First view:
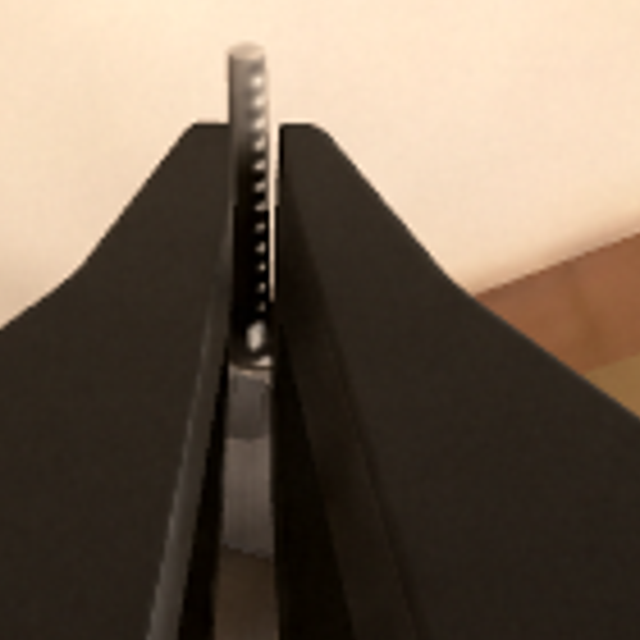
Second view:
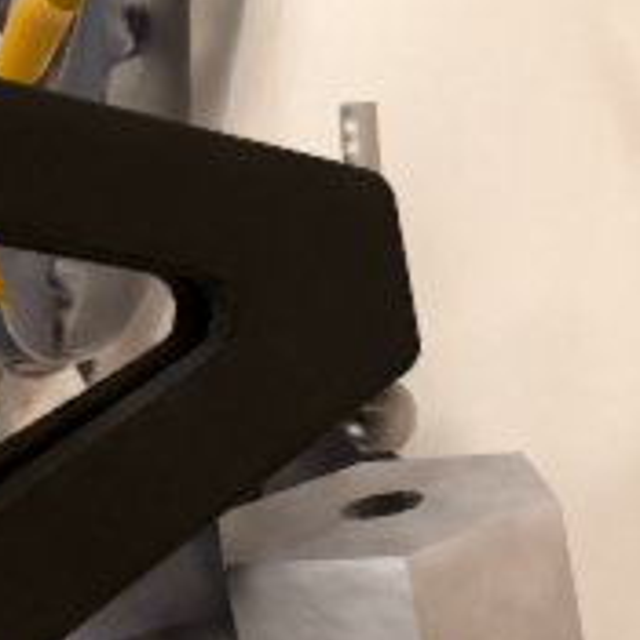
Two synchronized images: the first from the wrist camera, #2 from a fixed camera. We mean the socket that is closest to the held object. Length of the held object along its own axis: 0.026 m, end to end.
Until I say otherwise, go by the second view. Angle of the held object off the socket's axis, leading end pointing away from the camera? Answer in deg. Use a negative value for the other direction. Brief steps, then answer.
If it were straight, the held object would be seen about 76° from end-on
It's seen about 85° from end-on
Its tail end leans 85 - 76 = 9° away from the camera, so its leading end points toward the camera
So: -9

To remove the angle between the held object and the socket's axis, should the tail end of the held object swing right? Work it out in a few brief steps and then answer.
Leading end at (381, 449)
20 mm back along its center line: (365, 184)
If it were straight, that would be at (332, 189)
The difference has a component of 34.5 px right
At about 13.58 px/mm, that's 34.5 / 13.58 = 2.5 mm
Its tail end leans asin(2.5 / 20) = 7° that way, so its leading end points left
So: no

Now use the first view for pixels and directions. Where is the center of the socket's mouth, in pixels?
(242, 407)

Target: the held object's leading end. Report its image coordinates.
(251, 361)

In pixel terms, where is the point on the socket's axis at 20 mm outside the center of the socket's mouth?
(269, 210)

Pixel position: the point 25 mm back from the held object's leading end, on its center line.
(252, 63)

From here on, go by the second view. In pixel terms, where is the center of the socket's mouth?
(381, 505)

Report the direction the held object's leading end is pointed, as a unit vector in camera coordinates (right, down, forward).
[0.05, 0.99, 0.13]

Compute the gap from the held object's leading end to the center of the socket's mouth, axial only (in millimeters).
4.3 mm

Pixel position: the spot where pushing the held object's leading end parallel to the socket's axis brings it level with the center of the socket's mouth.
(392, 503)

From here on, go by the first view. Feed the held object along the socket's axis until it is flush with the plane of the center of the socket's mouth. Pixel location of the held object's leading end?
(246, 400)
